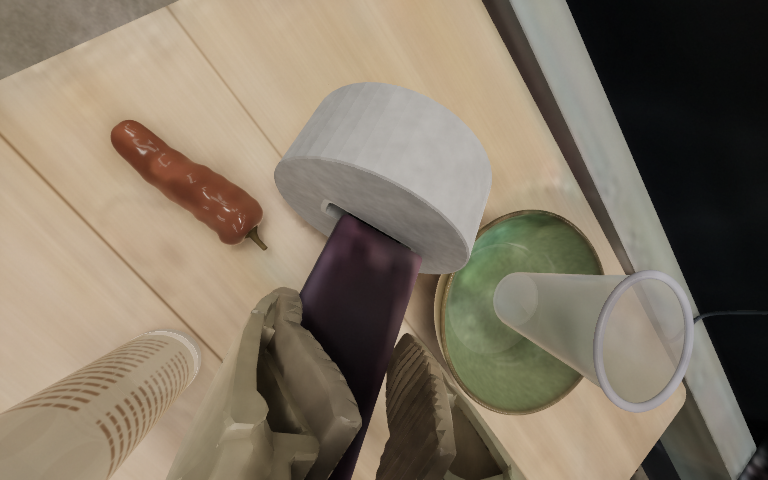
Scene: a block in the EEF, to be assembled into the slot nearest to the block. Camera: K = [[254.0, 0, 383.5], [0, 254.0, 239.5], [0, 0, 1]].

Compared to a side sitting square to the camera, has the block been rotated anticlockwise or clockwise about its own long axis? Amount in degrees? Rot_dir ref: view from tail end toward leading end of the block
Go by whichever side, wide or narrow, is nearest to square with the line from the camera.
clockwise, 16 degrees

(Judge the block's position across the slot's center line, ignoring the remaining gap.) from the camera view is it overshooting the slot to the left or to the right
to the right

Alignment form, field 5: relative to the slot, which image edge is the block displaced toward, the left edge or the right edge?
Right edge

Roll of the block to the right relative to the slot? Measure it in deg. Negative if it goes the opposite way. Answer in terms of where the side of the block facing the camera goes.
0

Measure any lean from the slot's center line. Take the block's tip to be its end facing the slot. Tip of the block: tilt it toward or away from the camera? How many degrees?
Toward, 5°

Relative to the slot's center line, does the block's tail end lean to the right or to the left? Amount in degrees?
right, 1 degree
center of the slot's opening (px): x=367, y=230
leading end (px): x=380, y=238
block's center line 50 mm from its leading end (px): x=351, y=307
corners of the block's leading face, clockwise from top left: x=346, y=211, x=424, y=256, x=409, y=261, x=337, y=221
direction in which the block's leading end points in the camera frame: [0.35, -0.84, 0.42]
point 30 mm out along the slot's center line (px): x=349, y=269
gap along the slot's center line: 0.0017 m
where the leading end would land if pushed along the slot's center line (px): x=381, y=236
